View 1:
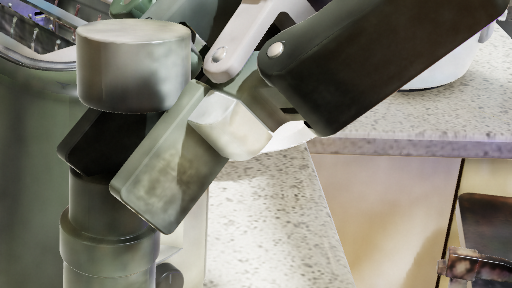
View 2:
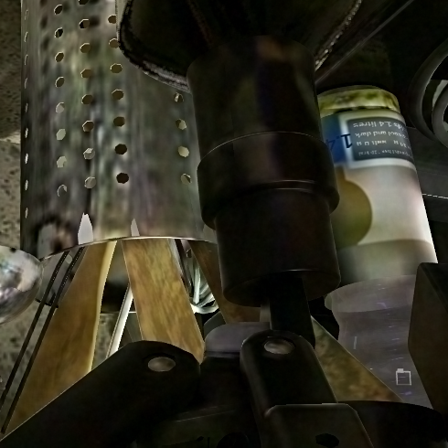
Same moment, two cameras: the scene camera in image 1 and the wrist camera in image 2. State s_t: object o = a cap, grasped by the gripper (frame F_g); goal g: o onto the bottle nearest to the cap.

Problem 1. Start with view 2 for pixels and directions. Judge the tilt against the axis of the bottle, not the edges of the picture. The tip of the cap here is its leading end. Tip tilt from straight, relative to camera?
4° away from the camera.
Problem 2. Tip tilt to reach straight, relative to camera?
4° toward the camera.
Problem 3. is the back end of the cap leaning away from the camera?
no
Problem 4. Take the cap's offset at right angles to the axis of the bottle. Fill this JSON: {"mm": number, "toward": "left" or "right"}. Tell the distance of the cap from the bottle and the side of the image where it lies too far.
{"mm": 12.3, "toward": "right"}
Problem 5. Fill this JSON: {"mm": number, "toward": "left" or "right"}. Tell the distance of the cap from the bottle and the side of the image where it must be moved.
{"mm": 12.3, "toward": "left"}
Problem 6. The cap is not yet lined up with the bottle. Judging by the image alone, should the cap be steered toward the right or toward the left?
Toward the left
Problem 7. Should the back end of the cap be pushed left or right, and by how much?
Right, 8°
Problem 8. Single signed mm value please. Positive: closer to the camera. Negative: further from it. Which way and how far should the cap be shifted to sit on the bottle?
2.5
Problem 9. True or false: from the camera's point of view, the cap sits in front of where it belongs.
False
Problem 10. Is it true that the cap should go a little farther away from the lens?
No
